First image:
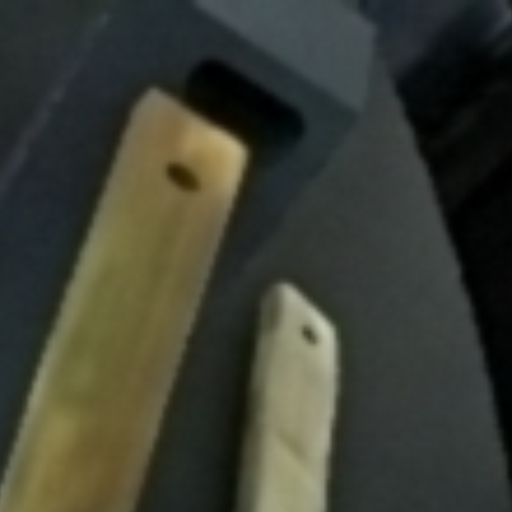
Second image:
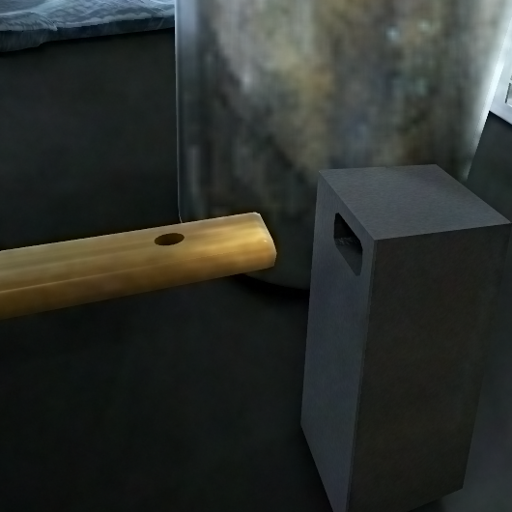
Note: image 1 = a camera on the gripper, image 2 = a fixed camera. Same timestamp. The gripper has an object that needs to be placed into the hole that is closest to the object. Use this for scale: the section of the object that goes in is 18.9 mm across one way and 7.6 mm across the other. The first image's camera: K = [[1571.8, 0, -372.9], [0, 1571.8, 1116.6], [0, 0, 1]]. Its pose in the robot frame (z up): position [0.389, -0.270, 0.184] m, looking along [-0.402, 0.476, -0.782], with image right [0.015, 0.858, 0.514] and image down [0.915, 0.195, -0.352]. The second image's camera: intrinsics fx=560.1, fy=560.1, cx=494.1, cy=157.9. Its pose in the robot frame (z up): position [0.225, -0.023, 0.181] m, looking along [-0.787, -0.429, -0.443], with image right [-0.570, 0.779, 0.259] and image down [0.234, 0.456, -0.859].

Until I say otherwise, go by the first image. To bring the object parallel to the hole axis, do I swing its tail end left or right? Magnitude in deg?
1° right

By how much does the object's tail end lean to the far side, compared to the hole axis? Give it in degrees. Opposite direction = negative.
+4

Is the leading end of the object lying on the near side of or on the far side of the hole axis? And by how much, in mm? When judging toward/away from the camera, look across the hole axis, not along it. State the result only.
2.8 mm to the near side

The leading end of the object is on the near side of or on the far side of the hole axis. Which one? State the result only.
near side

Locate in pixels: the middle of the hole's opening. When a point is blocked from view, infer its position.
[239, 115]

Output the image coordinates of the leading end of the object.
[189, 133]

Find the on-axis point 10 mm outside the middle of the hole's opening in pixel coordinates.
[232, 141]

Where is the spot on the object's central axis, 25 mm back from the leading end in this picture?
[161, 216]

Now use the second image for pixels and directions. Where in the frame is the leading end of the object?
[269, 237]

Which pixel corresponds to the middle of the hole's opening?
[347, 243]

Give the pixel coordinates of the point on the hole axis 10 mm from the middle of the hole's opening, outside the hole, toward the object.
[305, 248]

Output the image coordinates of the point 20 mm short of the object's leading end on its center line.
[171, 253]

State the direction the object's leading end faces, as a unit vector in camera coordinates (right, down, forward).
[0.84, -0.10, 0.54]

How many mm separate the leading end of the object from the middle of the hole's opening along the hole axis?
16.4 mm

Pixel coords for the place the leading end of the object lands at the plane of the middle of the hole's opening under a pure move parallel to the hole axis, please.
[337, 229]

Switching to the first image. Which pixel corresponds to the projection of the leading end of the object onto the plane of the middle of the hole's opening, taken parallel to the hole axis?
[202, 90]
